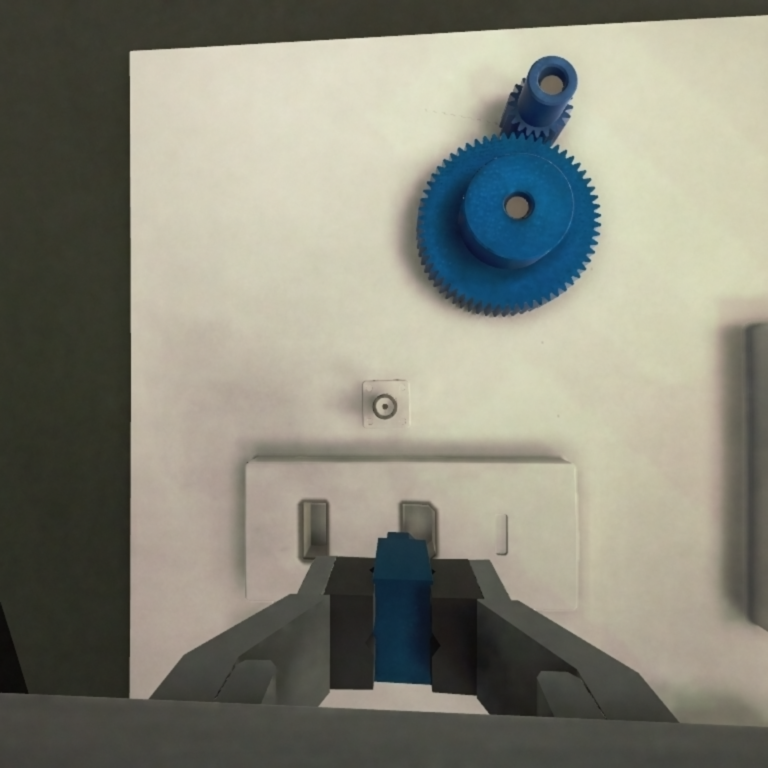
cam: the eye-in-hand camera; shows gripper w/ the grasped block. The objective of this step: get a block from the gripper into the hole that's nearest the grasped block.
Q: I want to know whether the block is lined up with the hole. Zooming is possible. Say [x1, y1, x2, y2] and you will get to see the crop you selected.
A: [310, 450, 540, 680]
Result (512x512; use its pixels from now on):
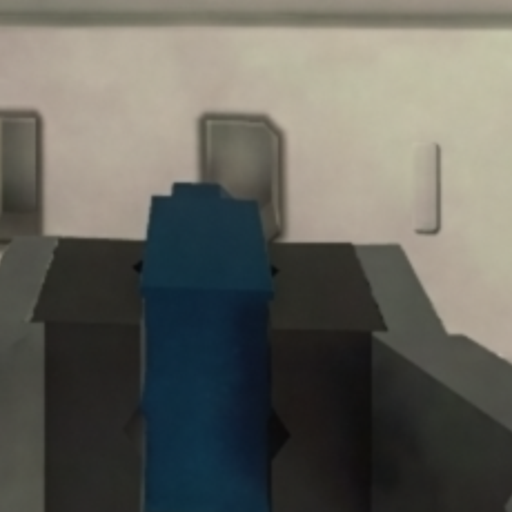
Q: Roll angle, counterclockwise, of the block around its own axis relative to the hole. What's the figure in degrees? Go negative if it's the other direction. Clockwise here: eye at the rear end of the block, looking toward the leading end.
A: -1
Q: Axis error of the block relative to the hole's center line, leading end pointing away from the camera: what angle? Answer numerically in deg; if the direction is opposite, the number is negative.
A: -1
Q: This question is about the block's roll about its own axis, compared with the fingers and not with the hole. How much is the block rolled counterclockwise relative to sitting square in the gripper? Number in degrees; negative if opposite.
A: 0
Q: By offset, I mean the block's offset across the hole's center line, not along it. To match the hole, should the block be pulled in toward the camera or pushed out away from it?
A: Pushed out
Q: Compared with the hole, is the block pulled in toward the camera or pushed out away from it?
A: Pulled in
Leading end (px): [203, 249]
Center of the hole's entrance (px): [243, 184]
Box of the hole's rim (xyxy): [206, 121, 280, 248]
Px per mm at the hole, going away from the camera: 6.4
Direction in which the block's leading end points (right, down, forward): [0.04, -0.02, 1.00]
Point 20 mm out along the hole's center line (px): [251, 250]
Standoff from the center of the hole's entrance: 26.5 mm
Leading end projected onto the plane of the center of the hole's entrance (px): [203, 163]
